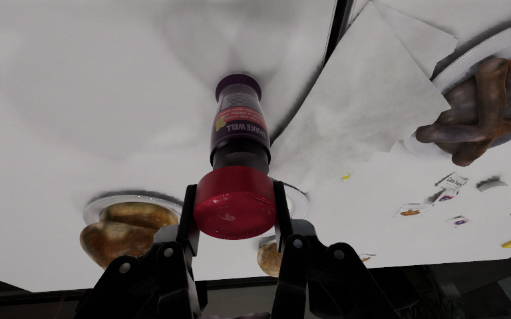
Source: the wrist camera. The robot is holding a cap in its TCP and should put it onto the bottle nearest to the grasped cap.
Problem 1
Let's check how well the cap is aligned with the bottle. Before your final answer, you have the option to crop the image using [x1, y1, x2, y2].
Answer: [160, 110, 320, 270]
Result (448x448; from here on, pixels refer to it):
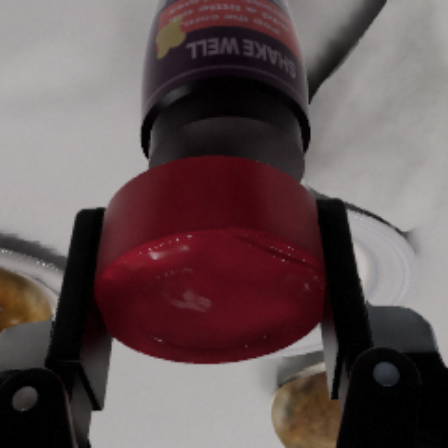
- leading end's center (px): [213, 230]
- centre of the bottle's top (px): [227, 172]
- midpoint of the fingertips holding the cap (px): [213, 220]
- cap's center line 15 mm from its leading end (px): [213, 286]
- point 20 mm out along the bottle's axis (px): [229, 234]
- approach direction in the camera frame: [-0.07, -0.73, 0.68]
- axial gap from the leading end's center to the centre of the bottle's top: 26.0 mm
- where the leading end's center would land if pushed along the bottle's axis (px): [212, 146]
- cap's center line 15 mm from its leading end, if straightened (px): [213, 288]
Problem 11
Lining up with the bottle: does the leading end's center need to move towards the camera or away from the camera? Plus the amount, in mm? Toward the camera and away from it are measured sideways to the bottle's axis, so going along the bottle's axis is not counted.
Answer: 10.4 mm away
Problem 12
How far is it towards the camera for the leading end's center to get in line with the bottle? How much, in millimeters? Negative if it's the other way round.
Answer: -10.4
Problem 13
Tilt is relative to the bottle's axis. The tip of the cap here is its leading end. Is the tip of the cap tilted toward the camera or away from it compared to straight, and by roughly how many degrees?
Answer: Away from the camera, 3.3°
